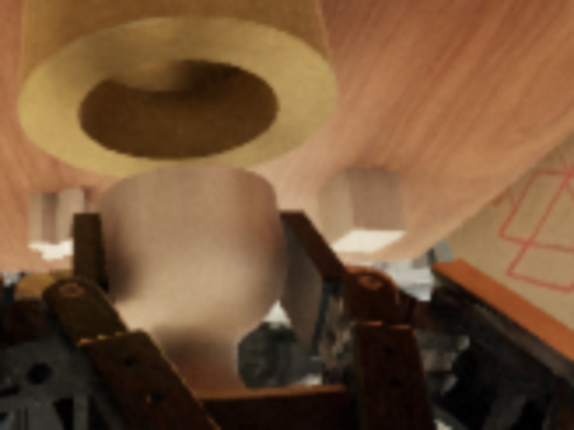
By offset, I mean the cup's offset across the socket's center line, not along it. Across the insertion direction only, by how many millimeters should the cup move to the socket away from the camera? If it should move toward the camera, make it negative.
-12.4 mm
